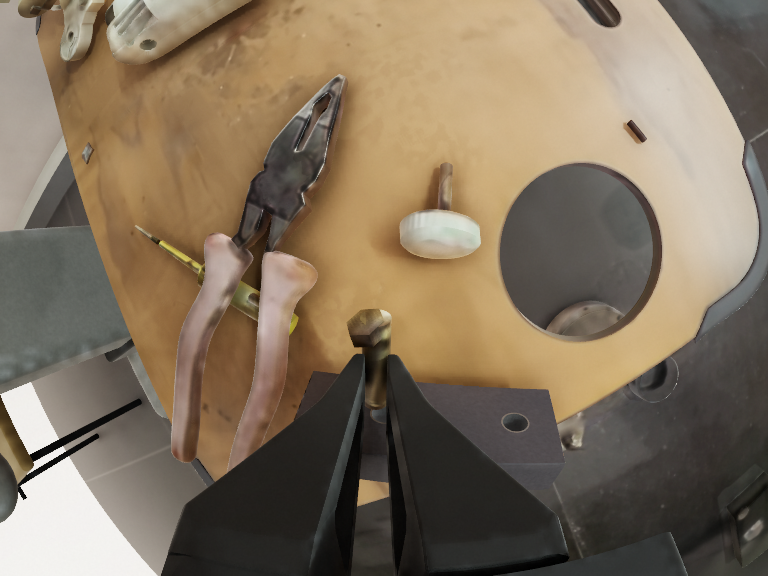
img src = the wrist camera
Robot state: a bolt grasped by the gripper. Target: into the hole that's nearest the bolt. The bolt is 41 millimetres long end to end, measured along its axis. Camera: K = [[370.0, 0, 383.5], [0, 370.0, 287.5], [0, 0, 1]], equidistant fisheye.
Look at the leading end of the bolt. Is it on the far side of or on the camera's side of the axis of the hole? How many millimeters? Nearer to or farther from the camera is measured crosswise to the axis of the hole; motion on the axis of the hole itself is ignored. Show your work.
Leading end at (375, 403), hole at (385, 413)
Gap along the axis ≈ 8.7 mm
Pushed straight in, it lands at (375, 418)
Its miss has a component of 4.4 px towards the camera
Scale that way ≈ 2.07 px/mm
Offset = 4.4 / 2.07 = 2.1 mm
Answer: 2.1 mm to the camera's side
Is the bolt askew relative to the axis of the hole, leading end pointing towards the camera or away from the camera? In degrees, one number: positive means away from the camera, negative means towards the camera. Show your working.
If it were straight, the bolt would be seen about 40° from end-on
It's seen about 36° from end-on
Its tail end leans 40 - 36 = 4° towards the camera, so its leading end points away from the camera
Answer: 4
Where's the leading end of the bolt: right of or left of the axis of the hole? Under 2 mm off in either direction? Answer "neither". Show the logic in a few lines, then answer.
Leading end at (375, 403), hole at (385, 413)
Gap along the axis ≈ 8.7 mm
Pushed straight in, it lands at (375, 418)
Its miss has a component of 9.3 px left
Scale that way ≈ 2.7 px/mm
Offset = 9.3 / 2.7 = 3.4 mm
Answer: Left
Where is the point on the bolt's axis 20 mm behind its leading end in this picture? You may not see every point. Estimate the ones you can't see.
(374, 365)
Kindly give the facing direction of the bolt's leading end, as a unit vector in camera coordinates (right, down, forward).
[0.00, 0.81, 0.59]
